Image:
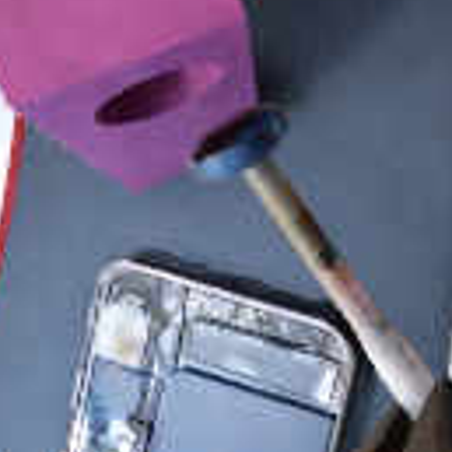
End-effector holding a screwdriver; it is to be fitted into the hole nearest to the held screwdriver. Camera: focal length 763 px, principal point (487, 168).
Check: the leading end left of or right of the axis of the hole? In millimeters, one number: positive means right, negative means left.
8

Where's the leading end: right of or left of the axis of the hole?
Right

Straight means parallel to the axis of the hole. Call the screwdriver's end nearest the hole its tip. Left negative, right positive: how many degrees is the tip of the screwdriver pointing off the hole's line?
-9°

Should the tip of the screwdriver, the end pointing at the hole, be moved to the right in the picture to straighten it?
Yes

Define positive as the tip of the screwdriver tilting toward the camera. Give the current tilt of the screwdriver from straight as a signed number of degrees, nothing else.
19

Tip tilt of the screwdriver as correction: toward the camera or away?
As correction, the tip should be tilted 19° away from the camera.

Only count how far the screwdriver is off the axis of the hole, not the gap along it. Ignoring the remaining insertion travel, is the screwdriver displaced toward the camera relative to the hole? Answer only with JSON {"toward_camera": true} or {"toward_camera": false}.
{"toward_camera": false}

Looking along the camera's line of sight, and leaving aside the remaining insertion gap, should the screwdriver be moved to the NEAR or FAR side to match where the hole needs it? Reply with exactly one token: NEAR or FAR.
NEAR
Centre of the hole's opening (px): (161, 95)
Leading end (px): (226, 122)
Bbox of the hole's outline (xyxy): [94, 63, 223, 125]
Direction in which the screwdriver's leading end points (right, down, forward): [-0.47, -0.82, -0.33]
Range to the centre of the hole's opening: 14.3 cm
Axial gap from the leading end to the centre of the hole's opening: 7 mm
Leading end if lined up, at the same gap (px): (180, 133)
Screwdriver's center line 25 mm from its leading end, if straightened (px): (288, 245)
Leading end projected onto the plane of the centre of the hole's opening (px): (208, 86)
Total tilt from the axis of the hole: 21°
